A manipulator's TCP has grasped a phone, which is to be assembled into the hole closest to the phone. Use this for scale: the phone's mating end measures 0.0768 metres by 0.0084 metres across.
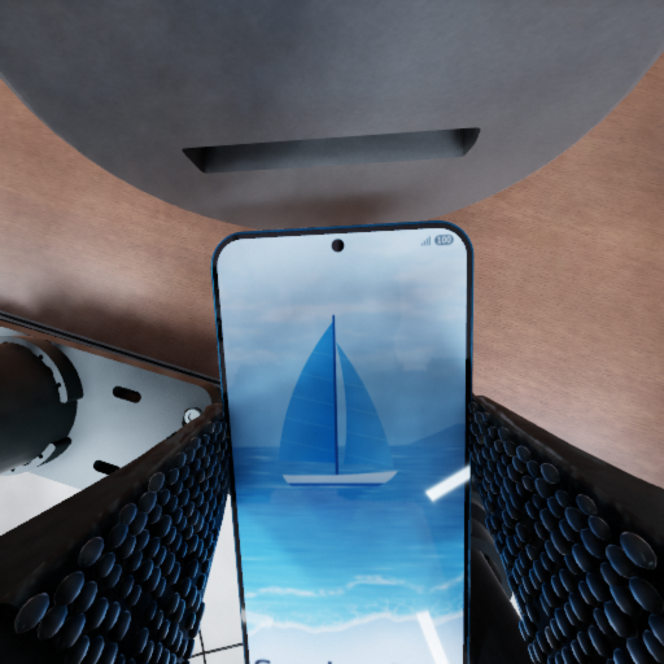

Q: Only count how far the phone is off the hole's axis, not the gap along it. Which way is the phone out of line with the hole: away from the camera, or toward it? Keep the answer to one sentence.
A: It is out of line away from the camera.

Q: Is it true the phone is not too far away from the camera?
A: No

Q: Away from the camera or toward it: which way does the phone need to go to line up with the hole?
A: toward

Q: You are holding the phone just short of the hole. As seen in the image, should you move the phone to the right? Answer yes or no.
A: No

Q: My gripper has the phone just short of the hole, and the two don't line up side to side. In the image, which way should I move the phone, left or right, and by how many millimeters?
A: Left, 3.2 mm

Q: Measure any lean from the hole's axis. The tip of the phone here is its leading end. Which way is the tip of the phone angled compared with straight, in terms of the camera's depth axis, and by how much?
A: Toward the camera, 7°
